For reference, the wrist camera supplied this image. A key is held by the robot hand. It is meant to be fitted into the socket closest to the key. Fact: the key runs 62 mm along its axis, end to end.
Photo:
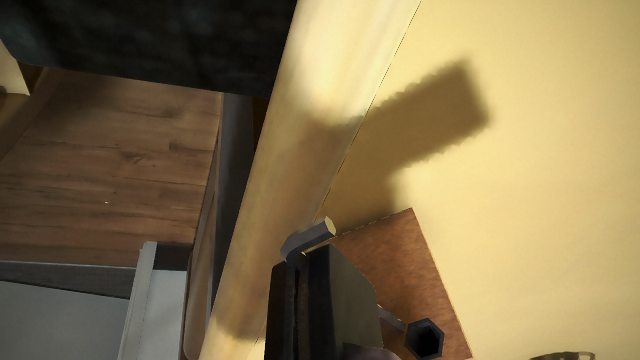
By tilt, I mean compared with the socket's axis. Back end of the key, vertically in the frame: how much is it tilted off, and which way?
2°, down
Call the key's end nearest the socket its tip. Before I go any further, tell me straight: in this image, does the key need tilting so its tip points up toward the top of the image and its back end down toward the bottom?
No
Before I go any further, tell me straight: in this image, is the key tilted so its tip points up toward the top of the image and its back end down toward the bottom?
Yes
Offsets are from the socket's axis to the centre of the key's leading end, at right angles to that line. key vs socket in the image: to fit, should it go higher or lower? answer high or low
low
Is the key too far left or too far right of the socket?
left
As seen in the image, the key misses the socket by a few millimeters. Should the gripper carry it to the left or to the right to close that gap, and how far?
To the right, 7 mm
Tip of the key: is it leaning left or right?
Right.
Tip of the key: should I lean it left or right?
Left.
